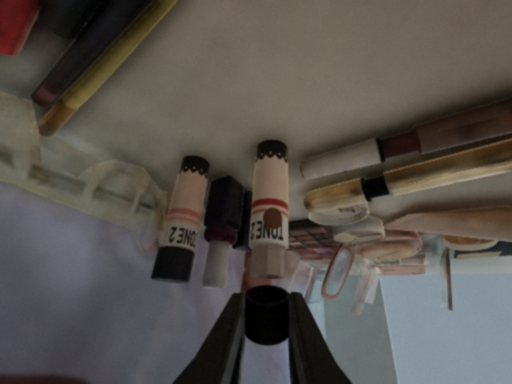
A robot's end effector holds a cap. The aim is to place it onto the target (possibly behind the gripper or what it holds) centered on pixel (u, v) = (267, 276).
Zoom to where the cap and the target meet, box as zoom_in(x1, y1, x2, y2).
zoom_in(230, 250, 340, 360)
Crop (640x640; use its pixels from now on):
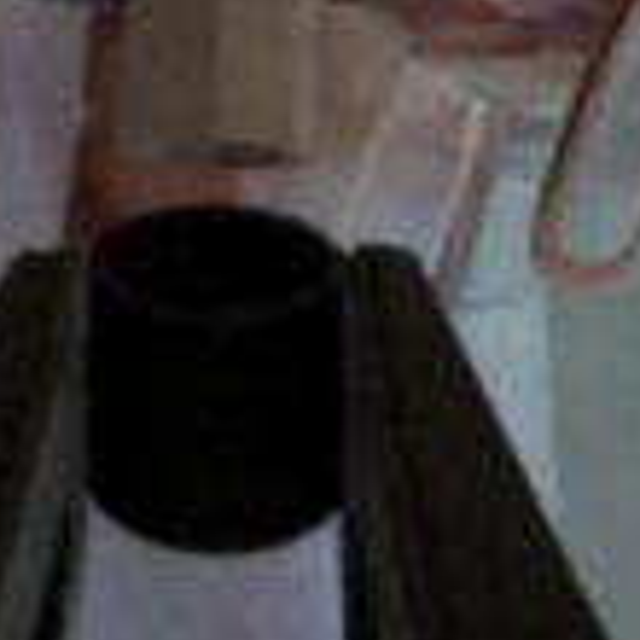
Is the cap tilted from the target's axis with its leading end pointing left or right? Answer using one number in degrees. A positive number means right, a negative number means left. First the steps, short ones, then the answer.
Leading end at (215, 254)
10 mm back along its center line: (214, 391)
If it were straight, that would be at (209, 410)
The difference has a component of 4.7 px right
At about 14.03 px/mm, that's 4.7 / 14.03 = 0.3 mm
Its tail end leans asin(0.3 / 10) = 2° that way, so its leading end points left
Answer: -2
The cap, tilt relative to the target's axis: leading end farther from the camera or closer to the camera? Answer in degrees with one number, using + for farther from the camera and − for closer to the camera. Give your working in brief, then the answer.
If it were straight, the cap would be seen about 86° from end-on
It's seen about 114° from end-on
Its tail end leans 114 - 86 = 28° farther from the camera, so its leading end points closer to the camera
Answer: -28
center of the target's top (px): (217, 155)
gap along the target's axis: 7.2 mm
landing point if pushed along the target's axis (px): (218, 151)
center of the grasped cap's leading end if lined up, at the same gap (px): (213, 256)
